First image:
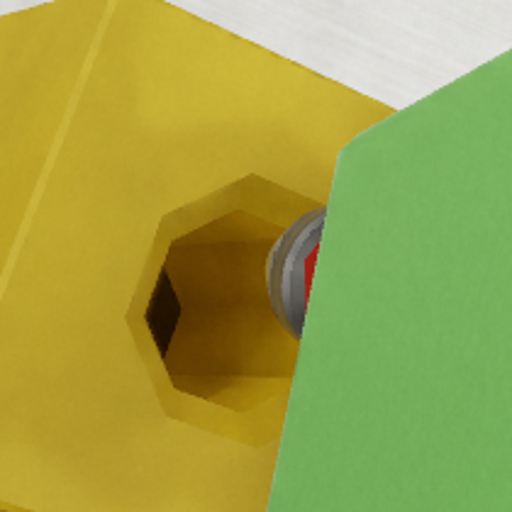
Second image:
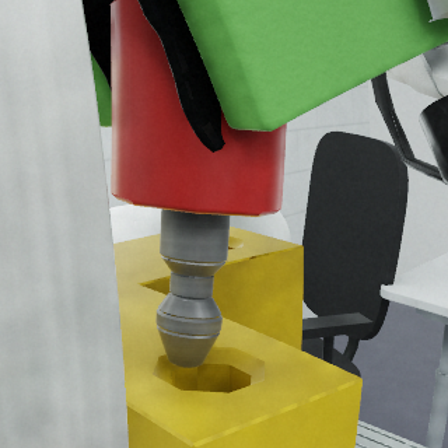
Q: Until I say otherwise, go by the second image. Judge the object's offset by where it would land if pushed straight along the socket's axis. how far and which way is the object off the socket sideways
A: 2.7 mm left
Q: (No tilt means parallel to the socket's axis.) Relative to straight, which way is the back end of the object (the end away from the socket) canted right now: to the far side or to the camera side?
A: Far side
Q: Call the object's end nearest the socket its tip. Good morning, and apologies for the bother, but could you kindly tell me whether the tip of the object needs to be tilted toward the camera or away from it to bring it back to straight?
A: Away
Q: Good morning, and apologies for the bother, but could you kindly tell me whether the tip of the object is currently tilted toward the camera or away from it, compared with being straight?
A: Toward
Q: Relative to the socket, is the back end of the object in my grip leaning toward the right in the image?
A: Yes
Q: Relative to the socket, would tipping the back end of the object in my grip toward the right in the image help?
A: No
